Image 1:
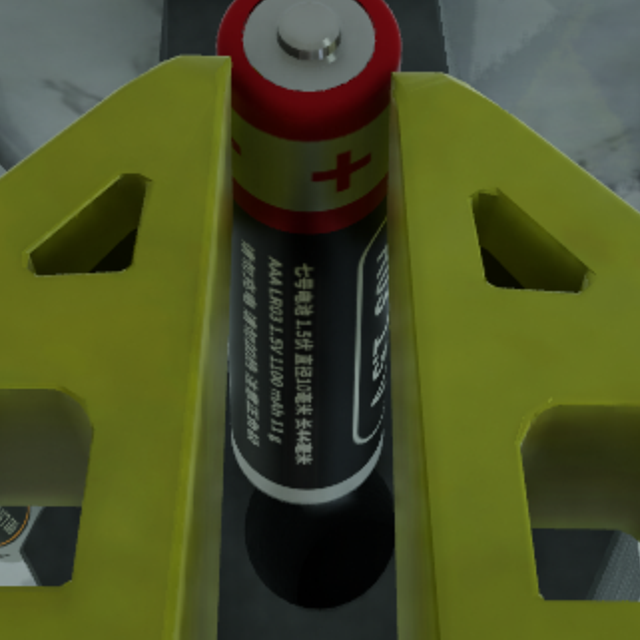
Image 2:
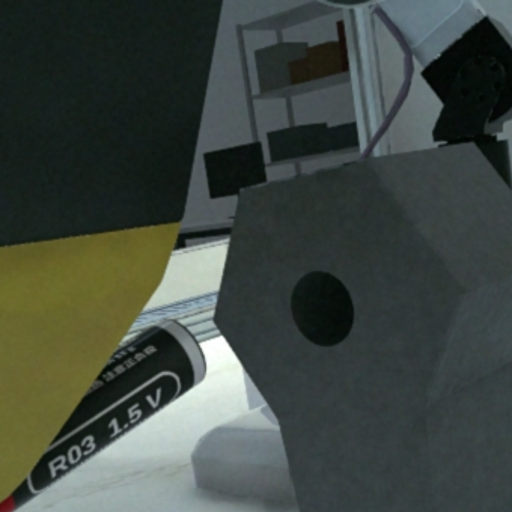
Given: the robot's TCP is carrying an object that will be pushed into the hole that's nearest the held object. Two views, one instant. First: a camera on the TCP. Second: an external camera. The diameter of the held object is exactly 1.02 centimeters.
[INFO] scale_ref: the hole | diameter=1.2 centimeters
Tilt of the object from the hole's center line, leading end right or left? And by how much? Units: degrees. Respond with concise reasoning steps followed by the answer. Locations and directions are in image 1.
Leading end at (307, 439)
30 mm back along its center line: (308, 180)
If it were straight, that would be at (228, 308)
The difference has a component of 74.6 px right
At about 17.12 px/mm, that's 74.6 / 17.12 = 4.4 mm
Its tail end leans asin(4.4 / 30) = 8° that way, so its leading end points left
Final answer: Left, 8°
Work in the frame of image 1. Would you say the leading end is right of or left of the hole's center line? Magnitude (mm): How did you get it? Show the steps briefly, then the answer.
Leading end at (307, 439), hole at (320, 526)
Gap along the axis ≈ 27.9 mm
Pushed straight in, it lands at (360, 528)
Its miss has a component of 40.1 px right
Scale that way ≈ 12.75 px/mm
Offset = 40.1 / 12.75 = 3.1 mm
Final answer: Right, 3.1 mm
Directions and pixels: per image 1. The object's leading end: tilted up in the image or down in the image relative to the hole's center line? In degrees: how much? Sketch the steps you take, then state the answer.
Leading end at (307, 439)
30 mm back along its center line: (308, 180)
If it were straight, that would be at (228, 308)
The difference has a component of 131.5 px up in the image
At about 17.08 px/mm, that's 131.5 / 17.08 = 7.7 mm
Its tail end leans asin(7.7 / 30) = 15° that way, so its leading end points down in the image
Final answer: Down, 15°
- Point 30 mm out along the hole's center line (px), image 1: (256, 429)
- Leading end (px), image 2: (183, 349)
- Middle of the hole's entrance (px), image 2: (321, 309)
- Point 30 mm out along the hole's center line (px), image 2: (189, 354)
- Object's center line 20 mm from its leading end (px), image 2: (69, 424)
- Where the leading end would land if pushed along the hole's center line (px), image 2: (305, 308)
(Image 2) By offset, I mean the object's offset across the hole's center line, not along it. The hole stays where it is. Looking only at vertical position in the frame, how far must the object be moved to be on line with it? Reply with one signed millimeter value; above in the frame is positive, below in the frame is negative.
-0.9 mm
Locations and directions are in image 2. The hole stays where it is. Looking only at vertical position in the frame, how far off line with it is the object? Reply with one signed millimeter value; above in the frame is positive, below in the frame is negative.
+0.9 mm
